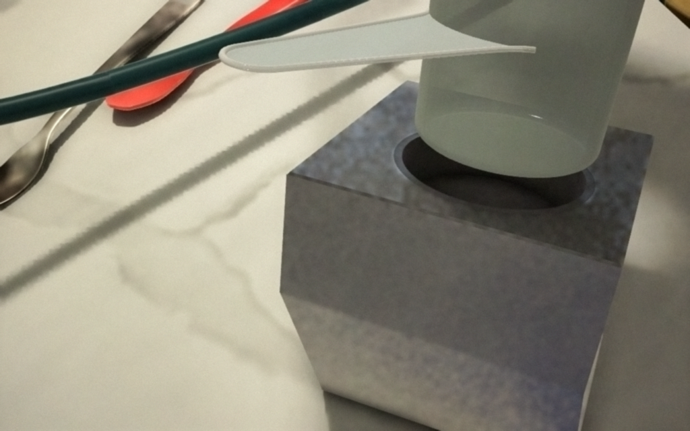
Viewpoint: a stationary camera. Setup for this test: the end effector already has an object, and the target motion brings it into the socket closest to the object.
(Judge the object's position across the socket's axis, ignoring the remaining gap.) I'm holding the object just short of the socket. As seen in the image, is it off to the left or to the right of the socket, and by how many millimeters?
To the right, 1.4 mm

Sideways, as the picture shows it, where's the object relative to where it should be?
Too far right

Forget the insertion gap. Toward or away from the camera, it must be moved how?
Away from the camera

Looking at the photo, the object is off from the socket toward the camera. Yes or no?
Yes

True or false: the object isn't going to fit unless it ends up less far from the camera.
False
